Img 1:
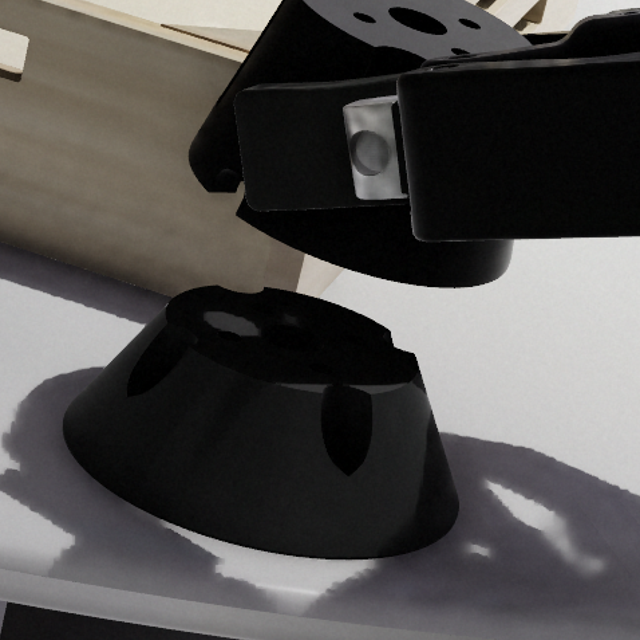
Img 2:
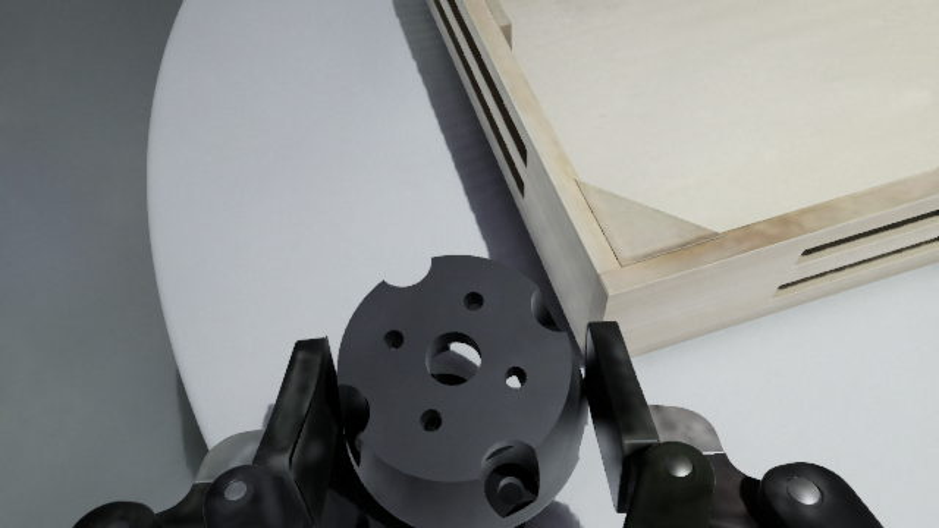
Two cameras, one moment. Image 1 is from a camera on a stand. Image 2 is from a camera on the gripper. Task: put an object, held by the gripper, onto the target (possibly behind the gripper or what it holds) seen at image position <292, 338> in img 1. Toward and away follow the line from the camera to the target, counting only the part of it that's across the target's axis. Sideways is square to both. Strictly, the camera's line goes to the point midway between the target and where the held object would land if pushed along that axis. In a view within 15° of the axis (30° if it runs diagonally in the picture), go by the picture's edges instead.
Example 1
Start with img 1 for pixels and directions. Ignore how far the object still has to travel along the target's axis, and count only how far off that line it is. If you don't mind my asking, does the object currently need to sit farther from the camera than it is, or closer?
closer

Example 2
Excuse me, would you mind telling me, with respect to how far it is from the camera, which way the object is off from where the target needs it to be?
Too far from the camera

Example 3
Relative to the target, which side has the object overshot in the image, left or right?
Right

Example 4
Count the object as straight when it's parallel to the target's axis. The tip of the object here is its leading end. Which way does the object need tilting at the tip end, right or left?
Right

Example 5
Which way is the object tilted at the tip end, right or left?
Left

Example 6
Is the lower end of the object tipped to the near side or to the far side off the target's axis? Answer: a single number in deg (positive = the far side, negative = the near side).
2
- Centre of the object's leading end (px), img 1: (350, 204)
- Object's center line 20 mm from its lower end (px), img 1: (386, 107)
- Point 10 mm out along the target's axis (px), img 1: (304, 287)
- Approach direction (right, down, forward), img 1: [-0.23, 0.90, 0.36]
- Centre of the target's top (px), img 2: (403, 448)
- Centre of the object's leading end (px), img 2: (464, 404)
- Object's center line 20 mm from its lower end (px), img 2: (459, 382)
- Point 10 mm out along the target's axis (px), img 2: (397, 437)
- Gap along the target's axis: 20.8 mm
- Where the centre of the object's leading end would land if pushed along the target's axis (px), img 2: (470, 429)
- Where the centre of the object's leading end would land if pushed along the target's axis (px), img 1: (324, 307)
